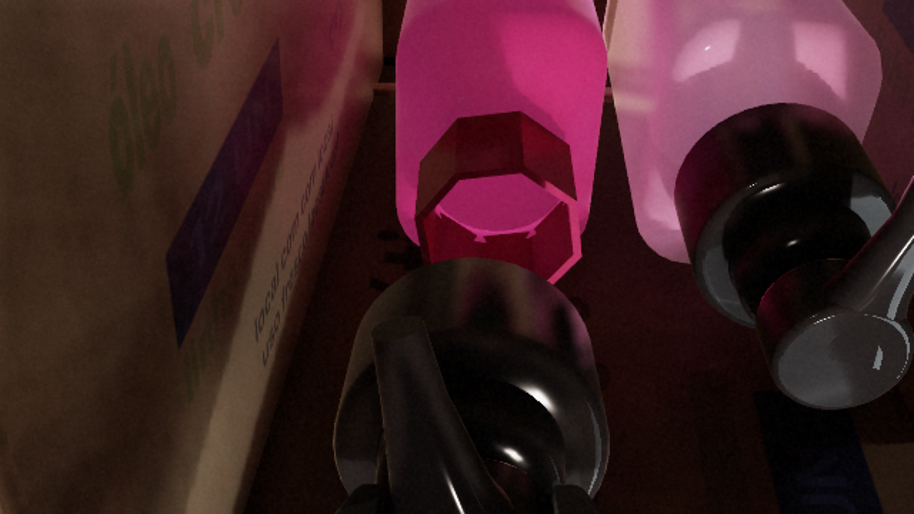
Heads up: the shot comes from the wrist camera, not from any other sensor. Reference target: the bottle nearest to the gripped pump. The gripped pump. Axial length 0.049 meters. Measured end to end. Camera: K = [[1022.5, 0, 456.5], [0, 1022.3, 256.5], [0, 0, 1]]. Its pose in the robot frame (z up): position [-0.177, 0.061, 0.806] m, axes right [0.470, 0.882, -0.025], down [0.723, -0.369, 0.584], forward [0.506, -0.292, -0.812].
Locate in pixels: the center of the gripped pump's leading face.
[472, 368]

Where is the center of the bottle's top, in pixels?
[498, 238]

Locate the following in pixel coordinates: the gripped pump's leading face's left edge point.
[351, 367]

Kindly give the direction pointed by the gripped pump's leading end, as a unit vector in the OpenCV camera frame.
[0.02, -0.40, 0.92]

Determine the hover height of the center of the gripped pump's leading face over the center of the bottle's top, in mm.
33 mm

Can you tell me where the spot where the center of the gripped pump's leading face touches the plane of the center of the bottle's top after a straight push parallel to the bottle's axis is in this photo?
[474, 238]

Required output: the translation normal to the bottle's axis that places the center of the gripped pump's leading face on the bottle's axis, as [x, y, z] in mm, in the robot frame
[1.8, 3.8, 0.0]

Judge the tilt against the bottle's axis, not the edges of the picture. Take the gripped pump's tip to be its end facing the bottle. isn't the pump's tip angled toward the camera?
no

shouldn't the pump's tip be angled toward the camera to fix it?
yes

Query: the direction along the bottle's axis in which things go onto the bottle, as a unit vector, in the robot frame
[0.00, 0.00, -1.00]

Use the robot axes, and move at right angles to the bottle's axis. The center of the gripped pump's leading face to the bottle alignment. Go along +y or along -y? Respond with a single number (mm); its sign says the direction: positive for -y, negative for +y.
-4
